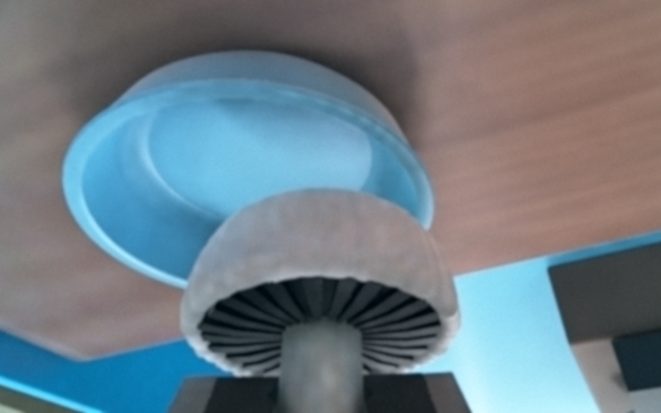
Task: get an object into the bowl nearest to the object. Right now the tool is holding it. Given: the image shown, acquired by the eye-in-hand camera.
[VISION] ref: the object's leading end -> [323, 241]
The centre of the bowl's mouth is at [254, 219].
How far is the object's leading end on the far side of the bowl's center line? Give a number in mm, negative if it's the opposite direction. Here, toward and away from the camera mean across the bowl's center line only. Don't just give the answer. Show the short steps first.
Leading end at [323, 241], bowl at [254, 219]
Gap along the axis ≈ 7.8 mm
Pushed straight in, it lands at [324, 207]
Its miss has a component of 17.4 px closer to the camera
Scale that way ≈ 2.86 px/mm
Offset = 17.4 / 2.86 = 6.1 mm
Answer: -6.1

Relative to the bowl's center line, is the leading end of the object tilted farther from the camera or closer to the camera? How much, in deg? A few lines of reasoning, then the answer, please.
If it were straight, the object would be seen about 58° from end-on
It's seen about 57° from end-on
Its rear end leans 58 - 57 = 1° closer to the camera, so its leading end points farther from the camera
Answer: 1° farther
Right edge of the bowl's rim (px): [415, 230]
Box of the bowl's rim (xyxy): [80, 99, 418, 295]
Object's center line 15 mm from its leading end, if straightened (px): [321, 317]
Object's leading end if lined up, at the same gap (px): [250, 253]
